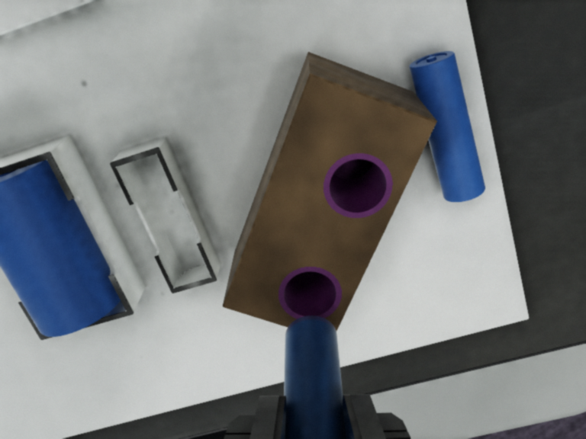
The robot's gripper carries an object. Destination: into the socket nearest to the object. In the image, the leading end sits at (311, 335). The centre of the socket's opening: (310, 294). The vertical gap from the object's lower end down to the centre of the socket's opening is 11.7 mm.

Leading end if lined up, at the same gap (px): (310, 314)
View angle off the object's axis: 39°
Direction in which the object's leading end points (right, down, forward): [0.00, -0.47, 0.88]
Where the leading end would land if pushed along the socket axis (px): (310, 314)
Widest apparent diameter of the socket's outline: 52 px
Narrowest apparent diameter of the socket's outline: 45 px
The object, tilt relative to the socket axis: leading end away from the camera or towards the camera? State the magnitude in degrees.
Towards, 4°
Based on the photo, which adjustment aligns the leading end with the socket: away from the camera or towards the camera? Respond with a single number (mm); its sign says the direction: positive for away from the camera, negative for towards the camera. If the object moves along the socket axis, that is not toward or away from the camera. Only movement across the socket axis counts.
-7.5
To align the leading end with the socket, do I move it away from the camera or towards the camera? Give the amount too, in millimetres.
Towards, 7.5 mm
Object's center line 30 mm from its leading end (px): (314, 408)
